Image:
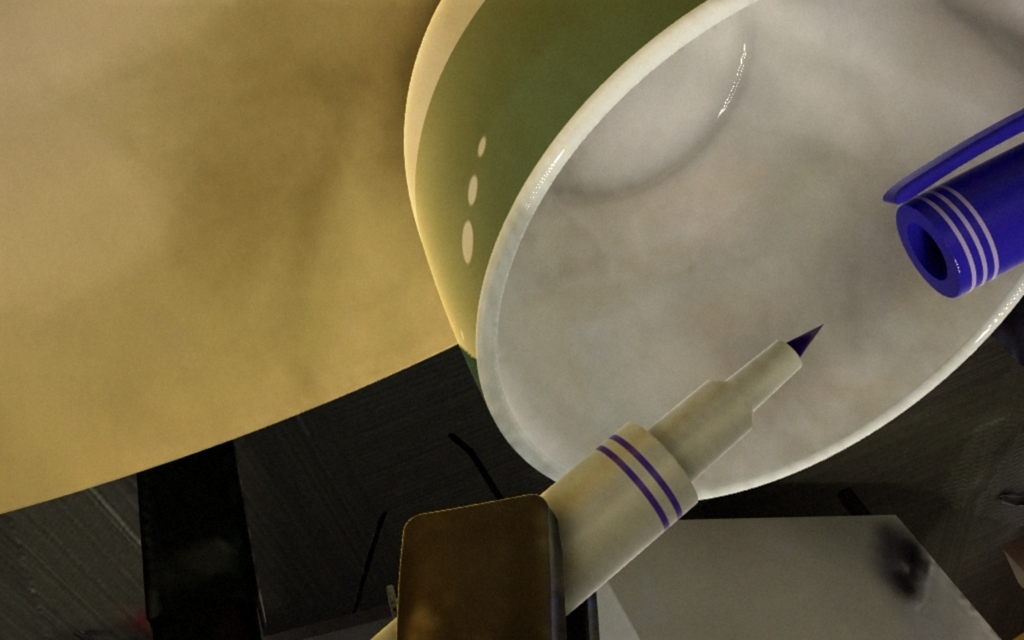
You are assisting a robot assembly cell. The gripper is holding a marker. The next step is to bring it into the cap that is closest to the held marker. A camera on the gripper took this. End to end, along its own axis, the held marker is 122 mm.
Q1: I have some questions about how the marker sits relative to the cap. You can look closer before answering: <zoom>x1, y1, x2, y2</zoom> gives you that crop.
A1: <zoom>534, 90, 1024, 580</zoom>
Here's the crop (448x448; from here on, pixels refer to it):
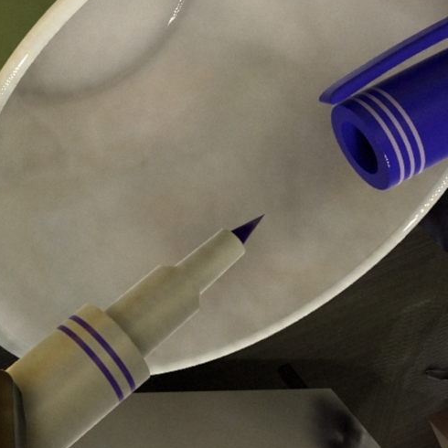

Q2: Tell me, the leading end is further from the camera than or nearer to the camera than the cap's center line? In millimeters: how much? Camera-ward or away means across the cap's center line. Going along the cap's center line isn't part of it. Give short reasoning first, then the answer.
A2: Leading end at (265, 213), cap at (359, 147)
Gap along the axis ≈ 22.7 mm
Pushed straight in, it lands at (383, 152)
Its miss has a component of 18.2 px nearer to the camera
Scale that way ≈ 2.1 px/mm
Offset = 18.2 / 2.1 = 8.7 mm
Answer: Nearer, 8.7 mm

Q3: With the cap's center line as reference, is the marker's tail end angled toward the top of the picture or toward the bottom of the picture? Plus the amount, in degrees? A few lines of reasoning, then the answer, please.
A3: Leading end at (265, 213)
50 mm back along its center line: (48, 398)
If it were straight, that would be at (12, 345)
The difference has a component of 60.6 px toward the bottom of the picture
At about 5.96 px/mm, that's 60.6 / 5.96 = 10.2 mm
Its tail end leans asin(10.2 / 50) = 12° that way, so its leading end points toward the top of the picture
Answer: Down, 12°

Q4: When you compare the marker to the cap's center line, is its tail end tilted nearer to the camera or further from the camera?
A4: Nearer
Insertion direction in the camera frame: [0.88, -0.47, -0.05]
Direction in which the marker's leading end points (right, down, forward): [0.77, -0.60, 0.19]
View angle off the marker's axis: 65°
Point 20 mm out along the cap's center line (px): (261, 199)
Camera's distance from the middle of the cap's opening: 17.3 cm
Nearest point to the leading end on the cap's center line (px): (248, 205)
